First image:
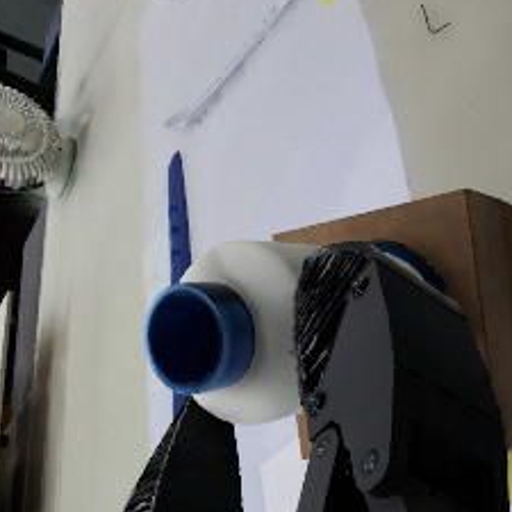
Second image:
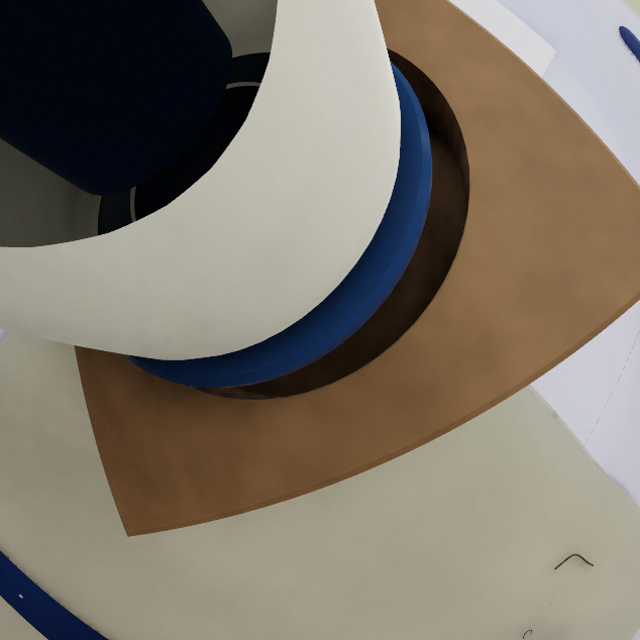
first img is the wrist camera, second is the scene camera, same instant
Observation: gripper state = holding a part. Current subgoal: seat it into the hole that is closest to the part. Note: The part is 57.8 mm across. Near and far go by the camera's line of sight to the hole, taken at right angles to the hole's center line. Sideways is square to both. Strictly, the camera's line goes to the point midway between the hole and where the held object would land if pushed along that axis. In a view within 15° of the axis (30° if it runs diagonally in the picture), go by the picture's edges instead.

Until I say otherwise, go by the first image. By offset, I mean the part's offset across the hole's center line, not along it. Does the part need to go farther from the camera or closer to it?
Farther from the camera, by 3 mm.
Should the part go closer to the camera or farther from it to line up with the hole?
Farther
